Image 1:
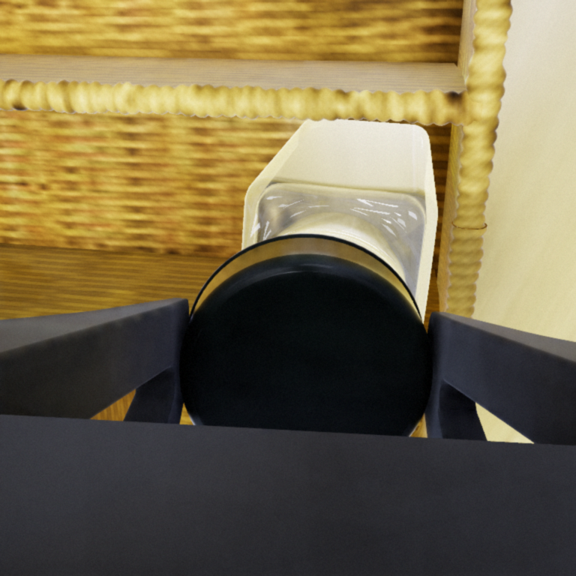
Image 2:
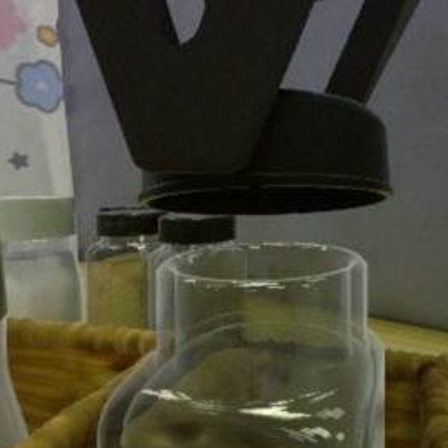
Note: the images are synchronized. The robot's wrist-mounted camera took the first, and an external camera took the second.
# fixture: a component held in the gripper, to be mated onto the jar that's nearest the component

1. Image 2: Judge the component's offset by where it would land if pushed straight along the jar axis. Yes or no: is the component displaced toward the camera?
Yes

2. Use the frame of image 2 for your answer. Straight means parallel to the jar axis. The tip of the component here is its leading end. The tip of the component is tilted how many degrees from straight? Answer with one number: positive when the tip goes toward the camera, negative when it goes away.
+9.6°

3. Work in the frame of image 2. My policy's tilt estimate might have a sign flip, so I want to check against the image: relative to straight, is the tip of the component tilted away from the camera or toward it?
The tip is tilted toward the camera.

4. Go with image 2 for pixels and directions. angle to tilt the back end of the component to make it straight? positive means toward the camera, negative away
+9.6°

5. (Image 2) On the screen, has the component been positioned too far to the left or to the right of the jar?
It has been positioned too far to the right.

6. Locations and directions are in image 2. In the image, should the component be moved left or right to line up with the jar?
Left

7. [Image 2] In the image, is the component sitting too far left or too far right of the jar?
Right
